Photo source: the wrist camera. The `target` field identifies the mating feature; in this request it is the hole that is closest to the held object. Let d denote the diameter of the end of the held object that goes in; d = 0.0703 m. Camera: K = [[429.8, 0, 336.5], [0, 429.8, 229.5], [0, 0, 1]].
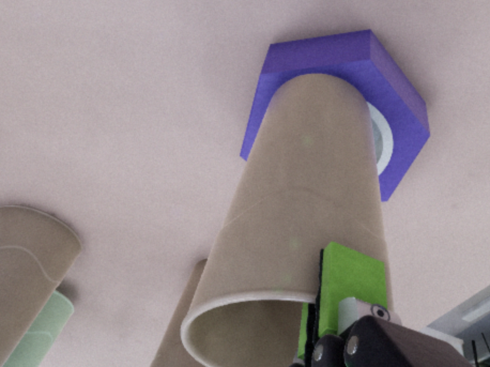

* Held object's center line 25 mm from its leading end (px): (316, 143)
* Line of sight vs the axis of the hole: 38 degrees

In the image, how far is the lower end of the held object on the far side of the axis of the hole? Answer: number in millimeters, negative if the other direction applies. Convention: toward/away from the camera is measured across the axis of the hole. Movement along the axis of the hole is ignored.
-22

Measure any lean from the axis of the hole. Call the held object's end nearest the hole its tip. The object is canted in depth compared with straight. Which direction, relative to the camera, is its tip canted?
Toward the camera
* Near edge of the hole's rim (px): (337, 101)
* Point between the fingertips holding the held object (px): (345, 267)
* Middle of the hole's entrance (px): (331, 146)
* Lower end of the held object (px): (319, 118)
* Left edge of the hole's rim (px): (280, 139)
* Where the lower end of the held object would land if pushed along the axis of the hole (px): (319, 117)

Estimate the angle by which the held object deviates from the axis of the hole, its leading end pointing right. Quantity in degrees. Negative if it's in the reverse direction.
0
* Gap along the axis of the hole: 1 mm
